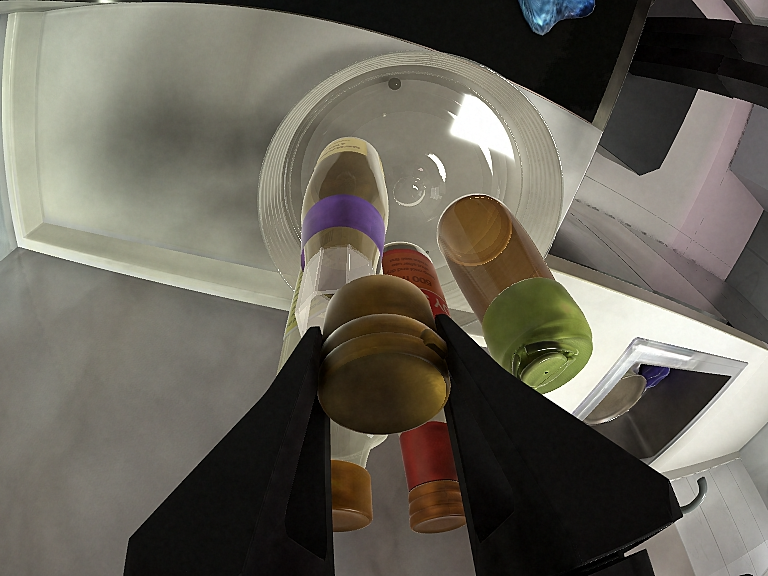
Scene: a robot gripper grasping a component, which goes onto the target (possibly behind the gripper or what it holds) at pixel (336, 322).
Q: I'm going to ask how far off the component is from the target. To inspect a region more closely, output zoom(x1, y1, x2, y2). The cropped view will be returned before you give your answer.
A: zoom(260, 210, 510, 460)
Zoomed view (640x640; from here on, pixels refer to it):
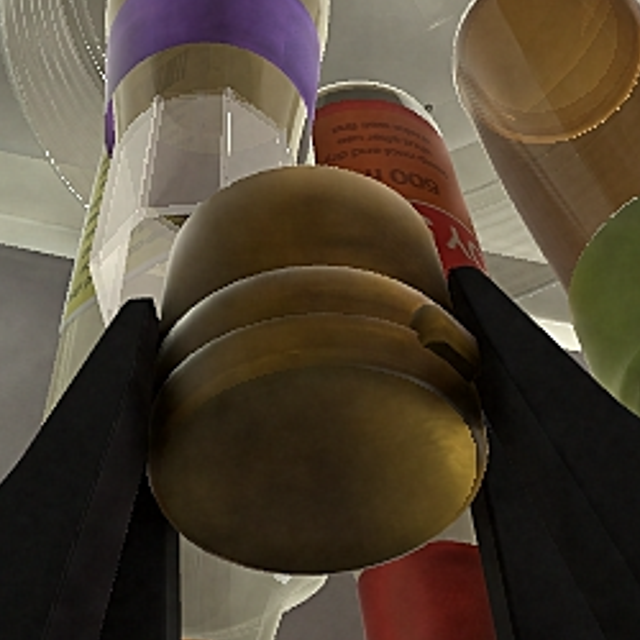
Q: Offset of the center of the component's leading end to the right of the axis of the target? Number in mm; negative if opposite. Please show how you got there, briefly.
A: Leading end at [303, 280], target at [196, 288]
Gap along the axis ≈ 3.6 mm
Pushed straight on, it lands at [301, 262]
Its miss has a component of 105.9 px to the right
Scale that way ≈ 7.8 px/mm
Offset = 105.9 / 7.8 = 13.6 mm
So: 13.6
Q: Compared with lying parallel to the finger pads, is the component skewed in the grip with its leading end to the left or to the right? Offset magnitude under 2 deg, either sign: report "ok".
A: ok
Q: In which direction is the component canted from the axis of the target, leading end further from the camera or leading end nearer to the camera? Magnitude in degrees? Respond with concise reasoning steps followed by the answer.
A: Leading end at [303, 280]
30 mm back along its center line: [317, 460]
If it were straight, that would be at [318, 469]
The difference has a component of 8.6 px nearer to the camera
At about 6.31 px/mm, that's 8.6 / 6.31 = 1.4 mm
Its rear end leans asin(1.4 / 30) = 3° that way, so its leading end points further from the camera
So: Further, 3 deg
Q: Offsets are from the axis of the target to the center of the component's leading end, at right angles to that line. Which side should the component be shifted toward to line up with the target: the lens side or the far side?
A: the far side
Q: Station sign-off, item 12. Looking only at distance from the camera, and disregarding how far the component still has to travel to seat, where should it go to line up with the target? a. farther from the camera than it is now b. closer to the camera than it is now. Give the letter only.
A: a
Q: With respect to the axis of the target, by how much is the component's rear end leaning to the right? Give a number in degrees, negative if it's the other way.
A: 0
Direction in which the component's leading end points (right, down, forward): [-0.06, -0.53, 0.85]
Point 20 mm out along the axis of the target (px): [189, 401]
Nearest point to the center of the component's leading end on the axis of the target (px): [194, 307]
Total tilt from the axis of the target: 3 deg
